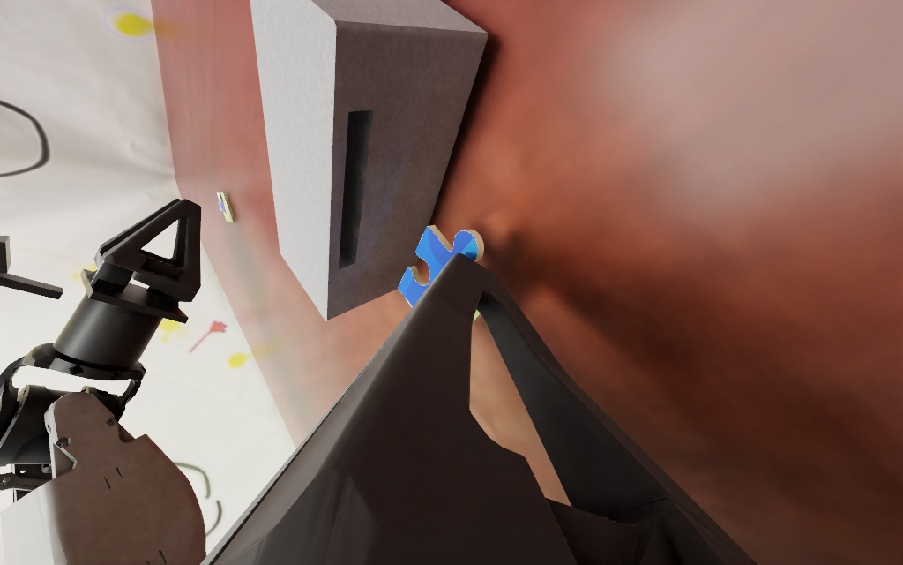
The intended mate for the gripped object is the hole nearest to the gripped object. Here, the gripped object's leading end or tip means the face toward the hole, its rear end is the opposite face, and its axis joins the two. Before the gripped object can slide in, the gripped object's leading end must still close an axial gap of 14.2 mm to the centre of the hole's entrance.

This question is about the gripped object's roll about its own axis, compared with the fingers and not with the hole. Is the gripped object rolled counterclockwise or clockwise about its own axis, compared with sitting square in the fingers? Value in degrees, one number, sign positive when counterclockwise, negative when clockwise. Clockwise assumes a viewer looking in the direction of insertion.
15
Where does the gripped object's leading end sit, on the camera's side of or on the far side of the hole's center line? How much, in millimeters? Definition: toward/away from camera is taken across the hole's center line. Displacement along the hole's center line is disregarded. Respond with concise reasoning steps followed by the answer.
Leading end at (414, 258), hole at (352, 204)
Gap along the axis ≈ 14.2 mm
Pushed straight in, it lands at (389, 229)
Its miss has a component of 42.6 px away from the camera
Scale that way ≈ 2.02 px/mm
Offset = 42.6 / 2.02 = 21.1 mm
Answer: Far side, 21.1 mm
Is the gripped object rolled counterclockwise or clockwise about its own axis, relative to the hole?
Clockwise
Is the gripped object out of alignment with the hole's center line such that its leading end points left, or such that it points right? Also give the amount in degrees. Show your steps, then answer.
Leading end at (414, 258)
10 mm back along its center line: (431, 281)
If it were straight, that would be at (433, 280)
The difference has a component of 2.0 px left
At about 3.22 px/mm, that's 2.0 / 3.22 = 0.6 mm
Its rear end leans asin(0.6 / 10) = 3° that way, so its leading end points right
Answer: Right, 3 degrees
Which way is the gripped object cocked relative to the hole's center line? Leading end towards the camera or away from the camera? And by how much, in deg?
0 degrees
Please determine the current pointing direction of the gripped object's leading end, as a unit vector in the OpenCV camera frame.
[-0.58, -0.74, 0.35]
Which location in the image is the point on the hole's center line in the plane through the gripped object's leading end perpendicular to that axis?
(380, 237)
